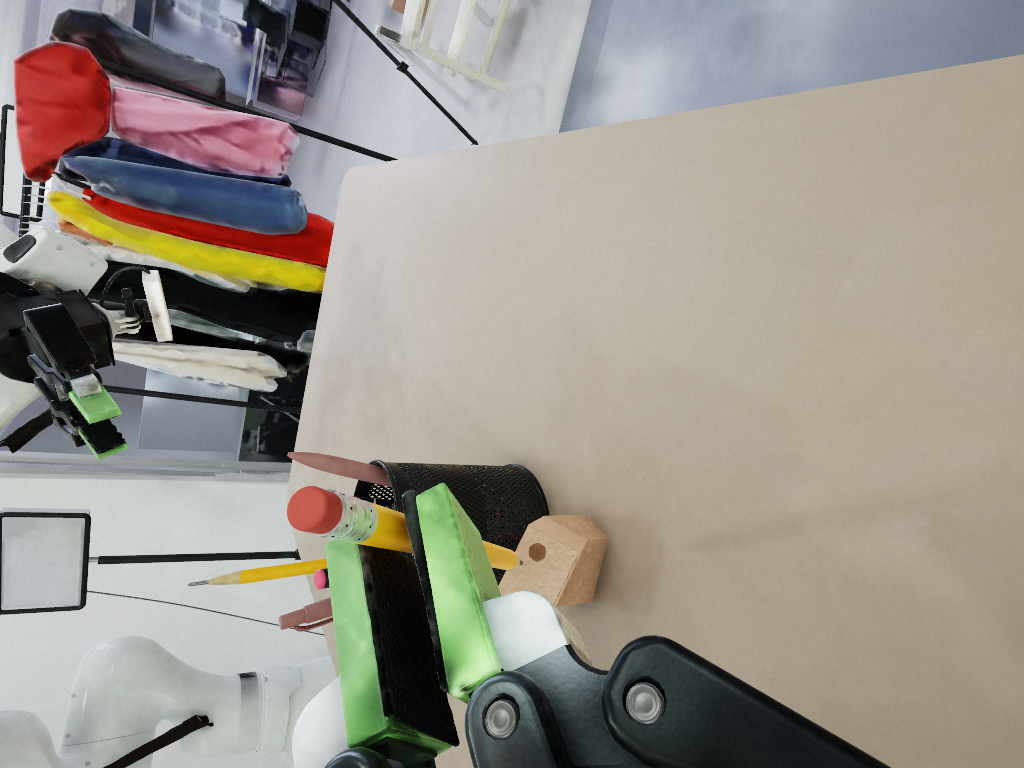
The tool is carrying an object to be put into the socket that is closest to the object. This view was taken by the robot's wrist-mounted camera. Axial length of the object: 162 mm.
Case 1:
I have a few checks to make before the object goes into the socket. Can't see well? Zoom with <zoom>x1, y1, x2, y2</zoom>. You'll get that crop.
<zoom>460, 510, 560, 610</zoom>
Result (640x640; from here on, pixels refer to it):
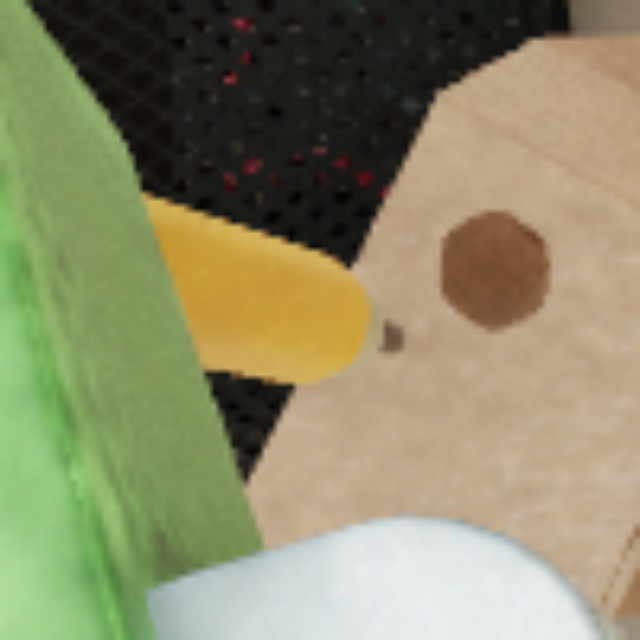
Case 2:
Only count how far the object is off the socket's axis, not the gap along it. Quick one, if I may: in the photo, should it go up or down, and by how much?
Up, 2 mm
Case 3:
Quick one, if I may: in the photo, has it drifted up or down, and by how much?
Down, 2 mm
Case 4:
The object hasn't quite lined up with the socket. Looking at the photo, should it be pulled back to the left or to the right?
It should be pulled back to the right.
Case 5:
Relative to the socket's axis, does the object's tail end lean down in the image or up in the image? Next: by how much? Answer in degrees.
12 degrees up
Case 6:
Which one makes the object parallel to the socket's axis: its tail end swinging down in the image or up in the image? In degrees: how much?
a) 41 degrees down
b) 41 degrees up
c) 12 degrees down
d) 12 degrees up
c
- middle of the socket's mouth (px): [494, 270]
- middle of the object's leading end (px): [394, 339]
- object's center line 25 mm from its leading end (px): [310, 318]
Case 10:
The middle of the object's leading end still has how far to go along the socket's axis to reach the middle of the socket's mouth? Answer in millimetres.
Hard to tell when looking along the axis: probably 13 to 40 mm. A side view would help.
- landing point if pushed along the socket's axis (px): [447, 293]
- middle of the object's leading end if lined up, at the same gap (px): [444, 315]
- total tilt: 12 degrees
